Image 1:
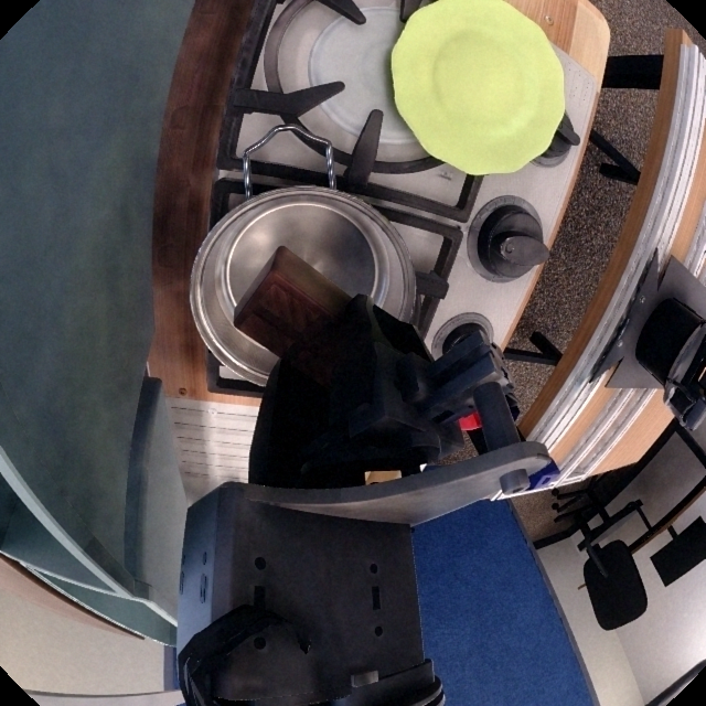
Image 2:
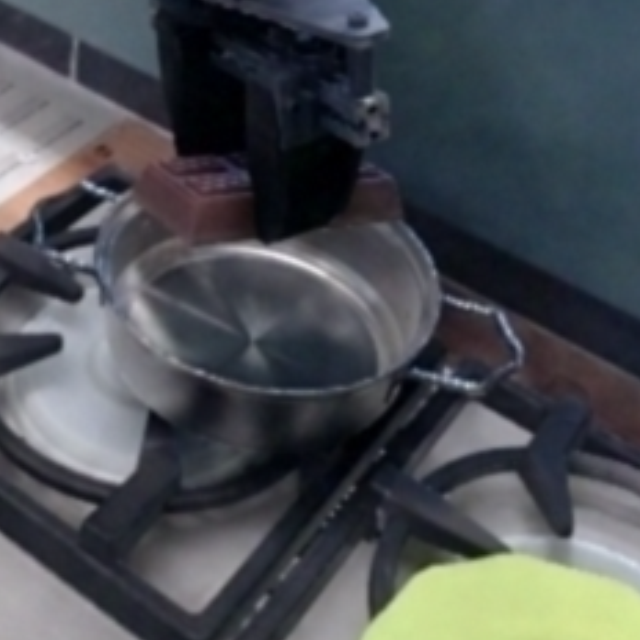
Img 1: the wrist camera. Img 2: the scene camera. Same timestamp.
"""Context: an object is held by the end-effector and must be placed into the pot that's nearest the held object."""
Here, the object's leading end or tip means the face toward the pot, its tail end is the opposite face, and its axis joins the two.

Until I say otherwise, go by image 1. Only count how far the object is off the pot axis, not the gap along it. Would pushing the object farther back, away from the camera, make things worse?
Yes

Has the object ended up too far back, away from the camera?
Yes

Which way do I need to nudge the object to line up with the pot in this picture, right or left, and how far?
Left, 10.2 mm

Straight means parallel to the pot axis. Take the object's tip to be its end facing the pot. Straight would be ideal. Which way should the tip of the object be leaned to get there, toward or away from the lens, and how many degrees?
Away from the lens, 5.0°

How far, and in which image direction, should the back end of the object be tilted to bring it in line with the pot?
15.7° to the right

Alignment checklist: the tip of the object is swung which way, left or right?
right
